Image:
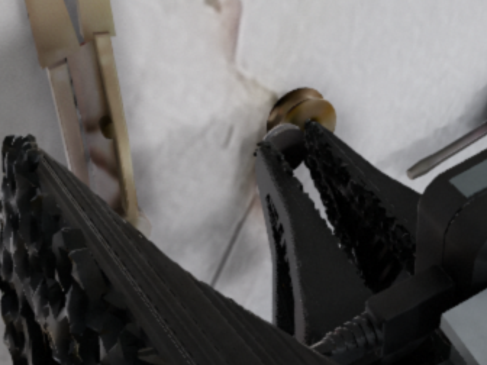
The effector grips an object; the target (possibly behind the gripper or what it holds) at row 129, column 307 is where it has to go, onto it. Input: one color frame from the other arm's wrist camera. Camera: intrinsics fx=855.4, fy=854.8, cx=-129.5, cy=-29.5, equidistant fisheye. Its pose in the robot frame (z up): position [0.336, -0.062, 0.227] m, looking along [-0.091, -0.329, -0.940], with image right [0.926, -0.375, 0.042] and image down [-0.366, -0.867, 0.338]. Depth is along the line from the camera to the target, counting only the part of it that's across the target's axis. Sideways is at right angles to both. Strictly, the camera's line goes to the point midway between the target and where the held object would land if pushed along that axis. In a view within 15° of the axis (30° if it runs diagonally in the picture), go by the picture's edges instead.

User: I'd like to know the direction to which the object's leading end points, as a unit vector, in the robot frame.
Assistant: [-0.02, -0.08, -1.00]
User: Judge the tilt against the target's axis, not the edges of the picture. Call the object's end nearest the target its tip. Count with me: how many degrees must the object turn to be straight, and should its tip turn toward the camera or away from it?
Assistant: 4 degrees, toward the camera.
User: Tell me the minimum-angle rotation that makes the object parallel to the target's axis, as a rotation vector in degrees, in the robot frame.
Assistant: [5, -1, 0]
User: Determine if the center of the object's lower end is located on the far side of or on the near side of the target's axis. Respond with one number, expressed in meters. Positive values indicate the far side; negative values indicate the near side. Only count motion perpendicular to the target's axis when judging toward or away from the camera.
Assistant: -0.006
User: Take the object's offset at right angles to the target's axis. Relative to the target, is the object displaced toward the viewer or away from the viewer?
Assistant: Toward the viewer
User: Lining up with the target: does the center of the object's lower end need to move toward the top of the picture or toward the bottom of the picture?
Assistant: up
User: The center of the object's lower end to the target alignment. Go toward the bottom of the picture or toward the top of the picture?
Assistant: up
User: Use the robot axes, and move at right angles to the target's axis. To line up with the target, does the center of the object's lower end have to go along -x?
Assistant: no
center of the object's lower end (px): (281, 146)
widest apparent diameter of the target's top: 70 px
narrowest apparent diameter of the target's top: 49 px
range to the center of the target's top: 30.0 cm
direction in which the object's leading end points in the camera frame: [-0.03, -0.26, 0.97]
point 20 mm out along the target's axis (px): (335, 160)
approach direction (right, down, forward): [-0.04, -0.34, 0.94]
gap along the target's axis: 0.003 m
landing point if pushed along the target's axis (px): (277, 141)
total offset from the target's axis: 0.012 m
